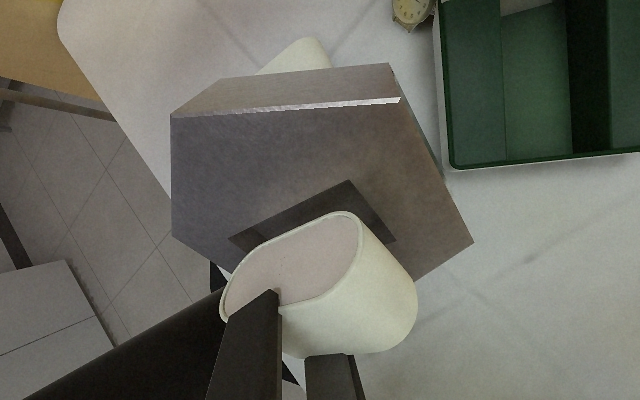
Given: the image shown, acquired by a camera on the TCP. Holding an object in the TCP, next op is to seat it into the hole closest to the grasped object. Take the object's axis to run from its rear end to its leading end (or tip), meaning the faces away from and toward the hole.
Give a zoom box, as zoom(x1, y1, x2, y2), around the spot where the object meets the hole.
zoom(200, 110, 490, 400)
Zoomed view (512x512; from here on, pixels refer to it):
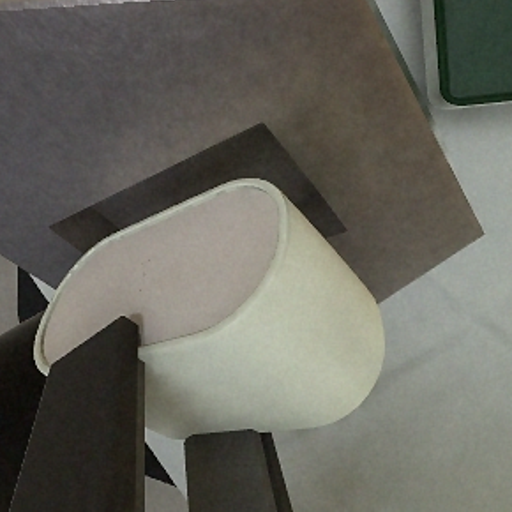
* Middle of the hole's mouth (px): (188, 229)
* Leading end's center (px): (210, 253)
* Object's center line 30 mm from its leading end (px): (193, 360)
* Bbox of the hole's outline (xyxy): [46, 120, 349, 296]
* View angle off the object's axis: 55°
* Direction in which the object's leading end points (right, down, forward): [0.13, -0.66, 0.74]
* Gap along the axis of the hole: 0.0041 m
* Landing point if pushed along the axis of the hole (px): (212, 241)

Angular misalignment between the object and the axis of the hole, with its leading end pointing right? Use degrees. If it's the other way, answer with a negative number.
1

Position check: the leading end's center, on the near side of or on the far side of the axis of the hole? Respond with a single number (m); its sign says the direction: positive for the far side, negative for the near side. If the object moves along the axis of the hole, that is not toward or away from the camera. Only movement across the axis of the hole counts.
0.0037

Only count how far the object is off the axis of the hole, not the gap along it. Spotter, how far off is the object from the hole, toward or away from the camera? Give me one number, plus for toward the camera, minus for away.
-3.7 mm

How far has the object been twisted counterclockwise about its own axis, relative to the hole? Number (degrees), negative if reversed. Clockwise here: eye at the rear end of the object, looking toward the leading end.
2

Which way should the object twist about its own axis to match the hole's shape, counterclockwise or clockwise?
Clockwise

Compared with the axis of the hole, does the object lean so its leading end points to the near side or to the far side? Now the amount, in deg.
0°
